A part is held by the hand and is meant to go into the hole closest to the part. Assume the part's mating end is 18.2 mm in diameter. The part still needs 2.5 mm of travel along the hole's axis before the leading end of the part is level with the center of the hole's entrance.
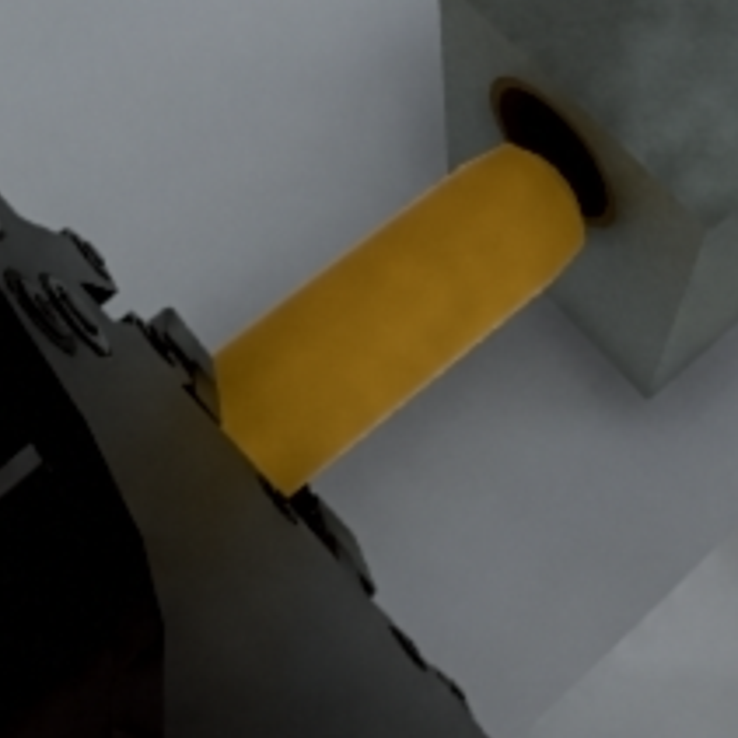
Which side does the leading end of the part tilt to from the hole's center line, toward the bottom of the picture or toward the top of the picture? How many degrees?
0 degrees

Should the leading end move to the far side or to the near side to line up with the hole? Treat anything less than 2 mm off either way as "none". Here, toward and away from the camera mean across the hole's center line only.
none

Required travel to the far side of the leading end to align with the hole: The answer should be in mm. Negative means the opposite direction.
-0.3

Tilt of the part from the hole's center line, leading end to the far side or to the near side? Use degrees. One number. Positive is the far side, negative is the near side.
-1

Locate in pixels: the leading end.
(553, 187)

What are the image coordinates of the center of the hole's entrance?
(551, 153)

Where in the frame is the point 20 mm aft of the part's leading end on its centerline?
(429, 284)

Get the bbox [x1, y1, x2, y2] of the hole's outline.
[498, 87, 606, 217]

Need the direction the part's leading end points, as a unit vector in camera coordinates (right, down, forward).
[0.77, -0.61, 0.16]

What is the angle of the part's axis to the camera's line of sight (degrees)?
70

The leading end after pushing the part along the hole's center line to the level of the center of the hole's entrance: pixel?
(567, 175)

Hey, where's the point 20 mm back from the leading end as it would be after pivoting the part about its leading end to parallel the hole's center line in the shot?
(430, 284)
